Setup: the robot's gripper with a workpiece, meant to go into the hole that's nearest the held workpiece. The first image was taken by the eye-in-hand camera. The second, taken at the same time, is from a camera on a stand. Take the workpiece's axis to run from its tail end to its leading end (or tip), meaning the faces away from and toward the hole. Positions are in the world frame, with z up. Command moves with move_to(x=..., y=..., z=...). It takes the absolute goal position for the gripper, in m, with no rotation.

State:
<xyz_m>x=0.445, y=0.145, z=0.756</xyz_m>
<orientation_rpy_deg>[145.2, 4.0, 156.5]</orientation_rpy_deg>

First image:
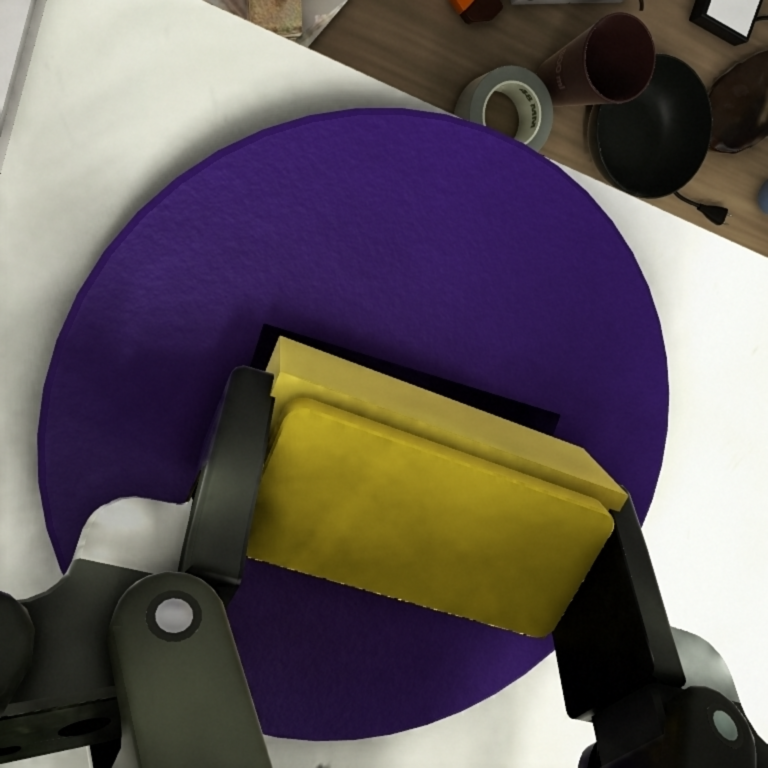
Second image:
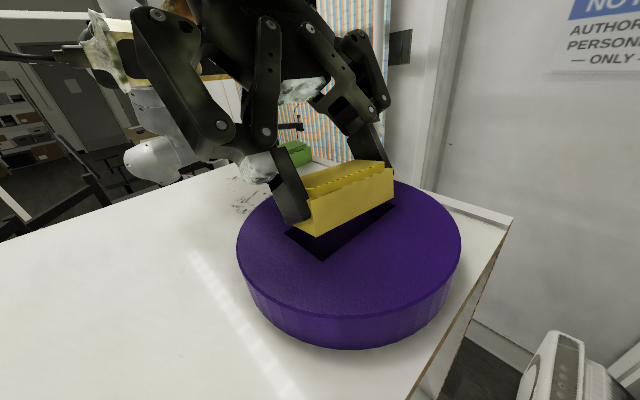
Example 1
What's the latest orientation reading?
[145.2, 4.0, 156.5]
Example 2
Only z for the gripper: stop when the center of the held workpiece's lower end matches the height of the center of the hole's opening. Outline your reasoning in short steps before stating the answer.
Now at x=0.445, y=0.145, z=0.756
Move by x=0.000, y=0.000, z=-0.007
x: 0.445 + 0.000 = 0.445
y: 0.145 + 0.000 = 0.145
z: 0.756 - 0.007 = 0.749
Answer: move_to(x=0.445, y=0.145, z=0.749)
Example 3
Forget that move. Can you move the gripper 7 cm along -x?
move_to(x=0.375, y=0.145, z=0.756)
